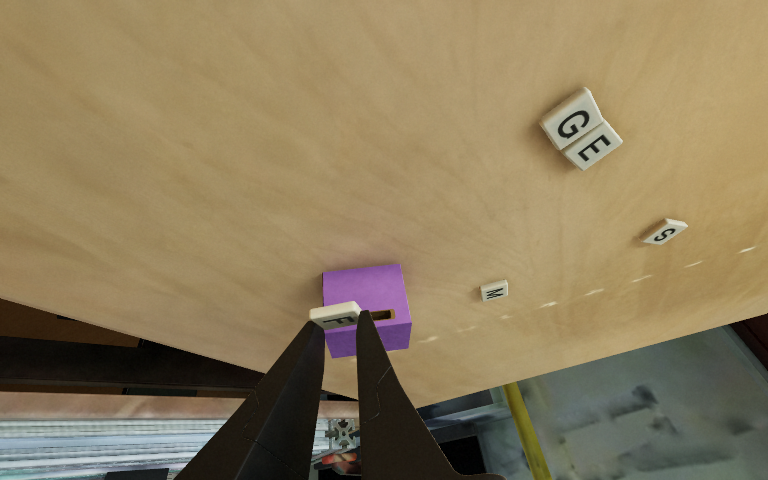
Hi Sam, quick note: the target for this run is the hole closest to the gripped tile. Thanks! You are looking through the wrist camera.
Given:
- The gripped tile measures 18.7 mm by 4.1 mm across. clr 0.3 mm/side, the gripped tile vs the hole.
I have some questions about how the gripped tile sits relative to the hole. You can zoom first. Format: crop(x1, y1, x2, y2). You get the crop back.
crop(280, 260, 450, 430)
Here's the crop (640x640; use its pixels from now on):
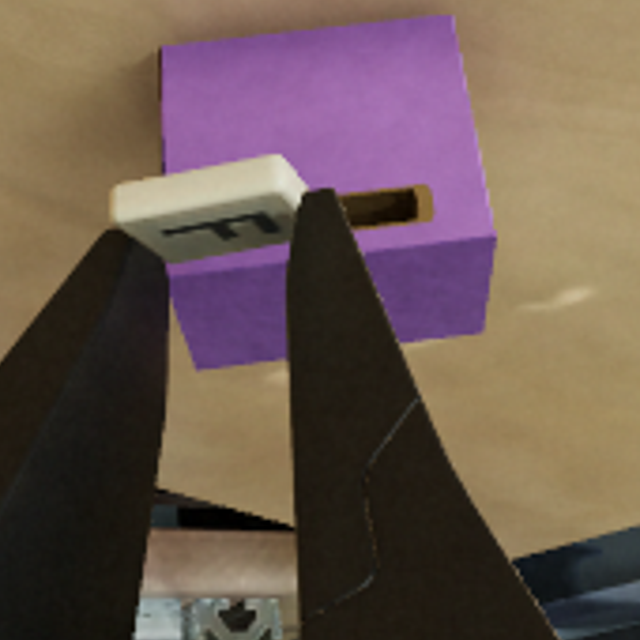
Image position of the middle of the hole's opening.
(348, 212)
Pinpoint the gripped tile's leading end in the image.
(245, 234)
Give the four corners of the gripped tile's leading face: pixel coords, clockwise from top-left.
(166, 232), (323, 201), (327, 237), (167, 267)
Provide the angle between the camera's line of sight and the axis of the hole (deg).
26
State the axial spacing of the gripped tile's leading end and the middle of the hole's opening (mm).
26.9
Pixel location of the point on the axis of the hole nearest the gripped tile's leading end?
(341, 112)
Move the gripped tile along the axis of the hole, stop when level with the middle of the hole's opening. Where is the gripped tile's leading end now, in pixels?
(265, 325)
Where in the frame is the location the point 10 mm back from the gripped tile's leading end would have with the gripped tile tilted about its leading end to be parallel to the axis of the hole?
(237, 194)
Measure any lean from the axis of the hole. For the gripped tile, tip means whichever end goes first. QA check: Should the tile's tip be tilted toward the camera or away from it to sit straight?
The tip should be tilted 8° toward the camera.
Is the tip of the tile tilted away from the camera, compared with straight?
Yes
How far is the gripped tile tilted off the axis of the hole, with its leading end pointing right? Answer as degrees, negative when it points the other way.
12
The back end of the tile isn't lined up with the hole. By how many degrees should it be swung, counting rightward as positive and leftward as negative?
+12°
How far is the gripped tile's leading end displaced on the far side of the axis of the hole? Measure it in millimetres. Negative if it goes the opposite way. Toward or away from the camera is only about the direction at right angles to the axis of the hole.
-13.9
